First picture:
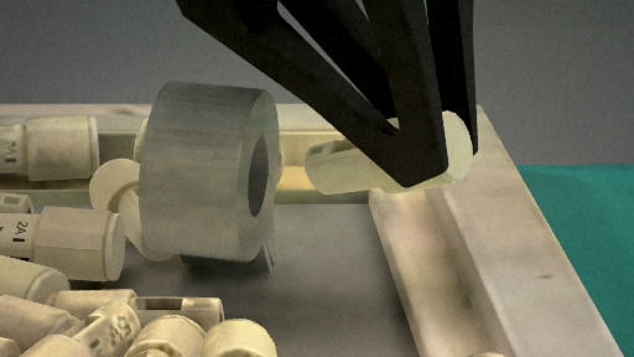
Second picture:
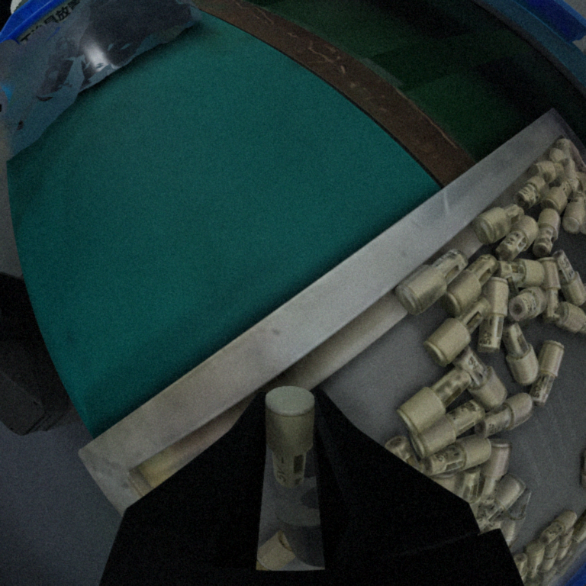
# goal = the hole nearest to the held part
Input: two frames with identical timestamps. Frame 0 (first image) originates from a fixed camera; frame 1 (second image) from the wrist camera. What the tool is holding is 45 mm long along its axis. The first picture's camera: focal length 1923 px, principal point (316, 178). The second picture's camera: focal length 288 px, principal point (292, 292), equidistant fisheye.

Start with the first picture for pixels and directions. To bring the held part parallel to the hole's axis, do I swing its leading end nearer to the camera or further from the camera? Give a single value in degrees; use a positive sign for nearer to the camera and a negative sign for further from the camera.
25
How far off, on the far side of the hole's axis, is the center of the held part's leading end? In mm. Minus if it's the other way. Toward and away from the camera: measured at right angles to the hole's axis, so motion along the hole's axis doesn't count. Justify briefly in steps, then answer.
The first picture: leading end at (318, 170), hole at (258, 175)
The second picture: leading end at (288, 477), hole at (323, 495)
Let g be the gap along the axis, d the offset away from the first picture's camera, and s the offset downward in the first picture
s ≈ -3.2 mm
In the first picture it looks 16.3 mm out along the axis: 0.97 g + 0.23 d = 16.3
In the second picture it looks -11.9 mm across the axis (right is positive): -0.91 d + 0.42 s = -11.9
Solving: g = 14.1 mm, d = 11.6 mm
Answer: 11.6
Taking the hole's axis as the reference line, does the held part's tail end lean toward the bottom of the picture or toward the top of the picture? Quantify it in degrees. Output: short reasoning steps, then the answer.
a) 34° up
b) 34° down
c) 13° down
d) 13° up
Leading end at (318, 170)
30 mm back along its center line: (408, 154)
If it were straight, that would be at (425, 181)
The difference has a component of 25.1 px toward the top of the picture
At about 3.71 px/mm, that's 25.1 / 3.71 = 6.8 mm
Its tail end leans asin(6.8 / 30) = 13° that way, so its leading end points toward the bottom of the picture
Answer: d
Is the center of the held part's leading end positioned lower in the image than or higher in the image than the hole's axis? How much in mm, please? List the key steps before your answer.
Leading end at (318, 170), hole at (258, 175)
Gap along the axis ≈ 14.0 mm
Pushed straight in, it lands at (269, 165)
Its miss has a component of 11.6 px toward the top of the picture
Scale that way ≈ 3.64 px/mm
Offset = 11.6 / 3.64 = 3.2 mm
Answer: 3.2 mm higher
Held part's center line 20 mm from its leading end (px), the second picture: (289, 446)
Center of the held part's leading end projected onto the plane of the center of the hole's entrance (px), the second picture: (298, 501)
